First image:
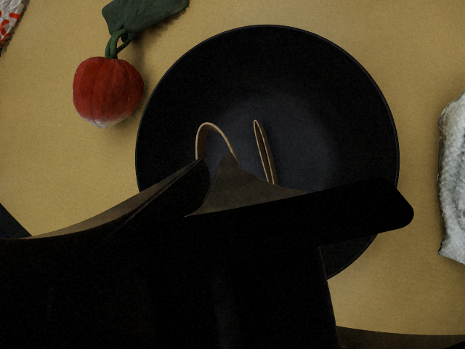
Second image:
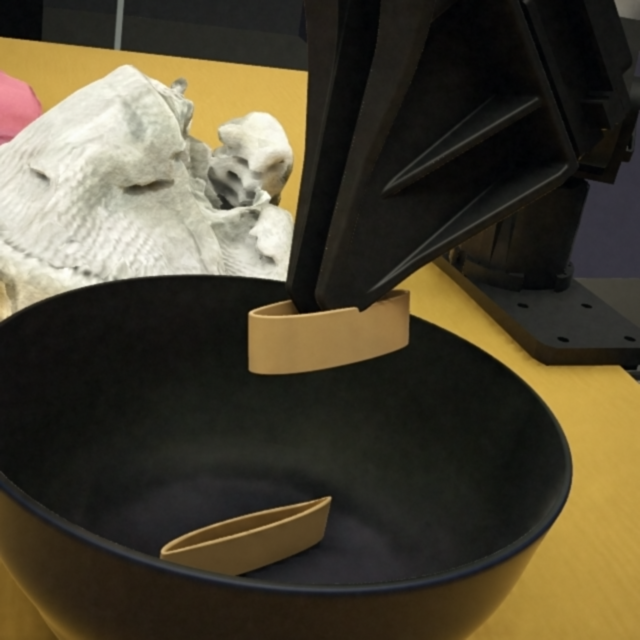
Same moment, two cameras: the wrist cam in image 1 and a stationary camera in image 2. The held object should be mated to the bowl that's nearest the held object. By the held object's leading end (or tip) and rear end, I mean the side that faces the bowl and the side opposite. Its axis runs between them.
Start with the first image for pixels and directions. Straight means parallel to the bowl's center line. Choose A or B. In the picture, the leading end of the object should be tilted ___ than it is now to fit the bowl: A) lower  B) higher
B
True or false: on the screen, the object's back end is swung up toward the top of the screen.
True
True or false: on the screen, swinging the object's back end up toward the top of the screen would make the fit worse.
True
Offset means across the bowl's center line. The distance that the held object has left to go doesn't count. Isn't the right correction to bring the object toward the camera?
Yes
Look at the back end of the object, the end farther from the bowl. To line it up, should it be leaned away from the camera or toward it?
Away
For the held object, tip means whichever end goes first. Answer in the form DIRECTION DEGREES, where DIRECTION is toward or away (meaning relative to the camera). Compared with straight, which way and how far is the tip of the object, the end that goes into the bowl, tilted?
away 12
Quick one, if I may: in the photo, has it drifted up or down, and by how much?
Down, 11.0 mm
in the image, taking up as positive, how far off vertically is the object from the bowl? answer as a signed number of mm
-11.0 mm
